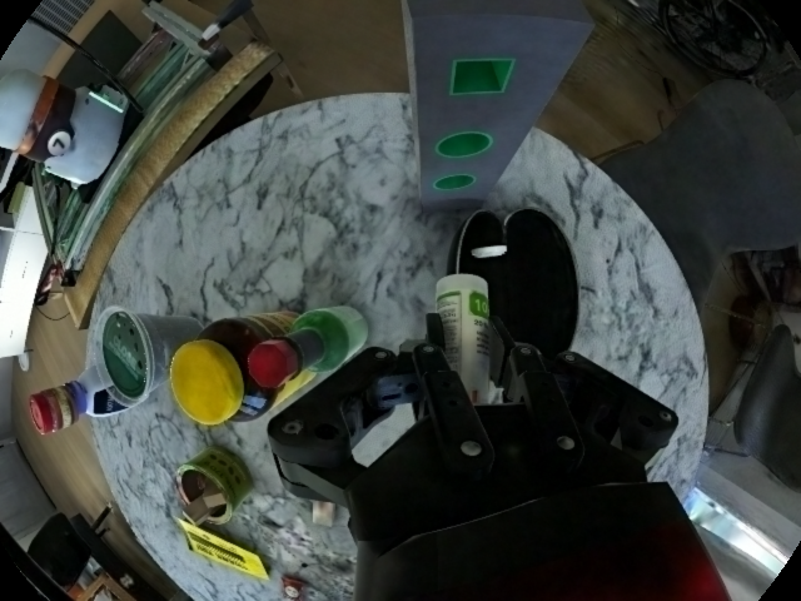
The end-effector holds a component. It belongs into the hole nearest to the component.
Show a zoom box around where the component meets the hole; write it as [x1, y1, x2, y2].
[230, 40, 570, 380]
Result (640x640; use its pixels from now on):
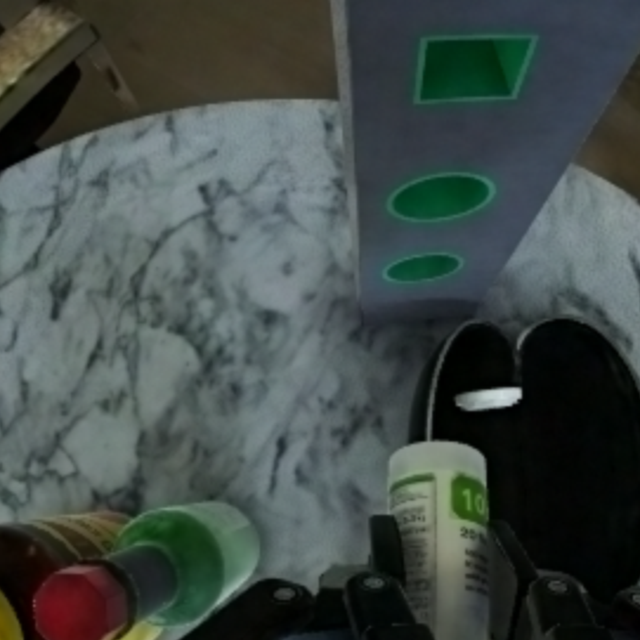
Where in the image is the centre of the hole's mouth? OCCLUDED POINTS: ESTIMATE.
(441,198)
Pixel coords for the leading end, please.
(437,463)
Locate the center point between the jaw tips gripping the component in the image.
(434,548)
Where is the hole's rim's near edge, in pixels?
(438,177)
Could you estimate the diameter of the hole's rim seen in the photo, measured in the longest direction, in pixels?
98
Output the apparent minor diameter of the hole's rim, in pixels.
40
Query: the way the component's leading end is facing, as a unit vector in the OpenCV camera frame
[0.07, -0.91, 0.40]
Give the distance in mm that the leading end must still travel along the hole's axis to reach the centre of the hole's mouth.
80 mm
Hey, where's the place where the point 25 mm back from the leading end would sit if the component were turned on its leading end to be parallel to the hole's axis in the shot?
(447,548)
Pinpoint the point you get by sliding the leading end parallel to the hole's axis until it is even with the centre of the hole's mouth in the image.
(395,210)
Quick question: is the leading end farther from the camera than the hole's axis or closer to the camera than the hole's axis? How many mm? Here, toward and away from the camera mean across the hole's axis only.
3 mm farther
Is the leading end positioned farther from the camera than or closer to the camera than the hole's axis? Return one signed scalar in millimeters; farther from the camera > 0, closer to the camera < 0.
3
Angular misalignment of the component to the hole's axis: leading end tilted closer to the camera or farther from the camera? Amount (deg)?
26° farther
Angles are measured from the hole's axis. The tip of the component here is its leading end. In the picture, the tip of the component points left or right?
right
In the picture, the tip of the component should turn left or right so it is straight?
left
